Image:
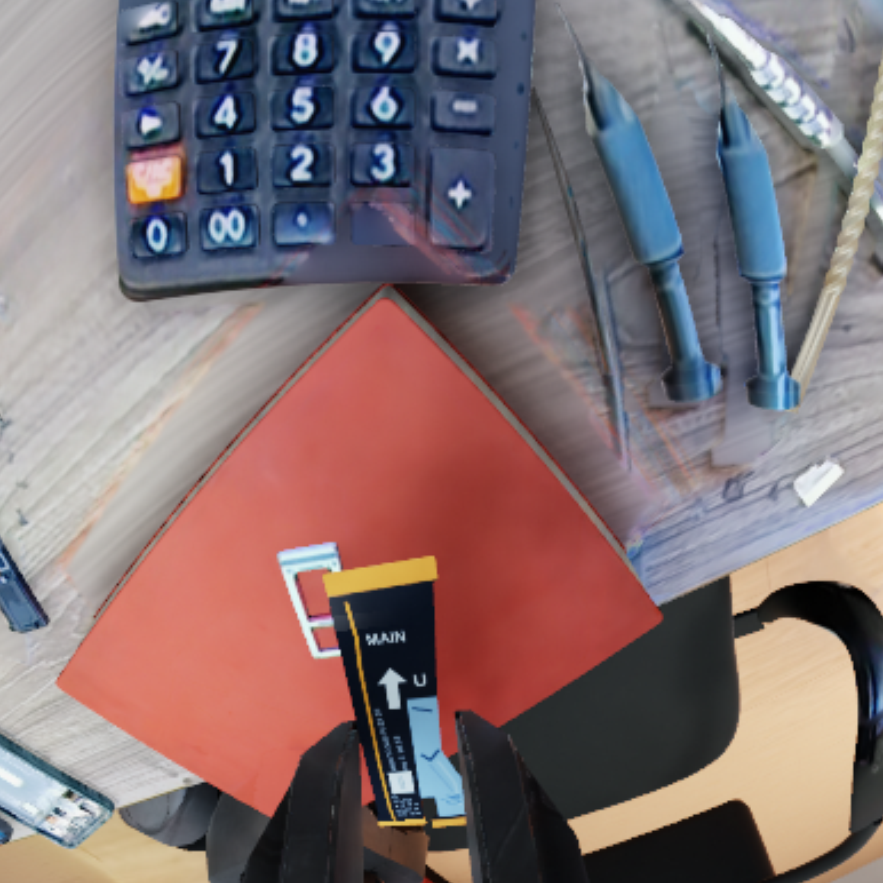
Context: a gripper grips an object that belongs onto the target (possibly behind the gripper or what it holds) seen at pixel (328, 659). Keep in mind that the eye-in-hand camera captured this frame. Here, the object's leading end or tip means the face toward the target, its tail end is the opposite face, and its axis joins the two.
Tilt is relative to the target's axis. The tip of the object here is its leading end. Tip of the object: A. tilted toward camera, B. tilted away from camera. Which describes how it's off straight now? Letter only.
A

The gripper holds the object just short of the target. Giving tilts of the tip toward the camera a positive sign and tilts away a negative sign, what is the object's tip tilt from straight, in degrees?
+5°

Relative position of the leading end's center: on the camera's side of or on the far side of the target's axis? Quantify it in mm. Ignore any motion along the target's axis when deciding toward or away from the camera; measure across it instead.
Camera's side, 17 mm

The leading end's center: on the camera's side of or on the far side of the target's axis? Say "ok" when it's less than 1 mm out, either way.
Camera's side

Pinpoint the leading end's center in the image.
[400, 732]

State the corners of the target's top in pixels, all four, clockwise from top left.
[384, 292], [671, 619], [307, 837], [50, 686]

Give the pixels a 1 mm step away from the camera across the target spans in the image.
2.6

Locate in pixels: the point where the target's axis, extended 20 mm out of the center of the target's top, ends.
[322, 710]

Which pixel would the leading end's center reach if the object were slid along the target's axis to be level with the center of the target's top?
[400, 616]
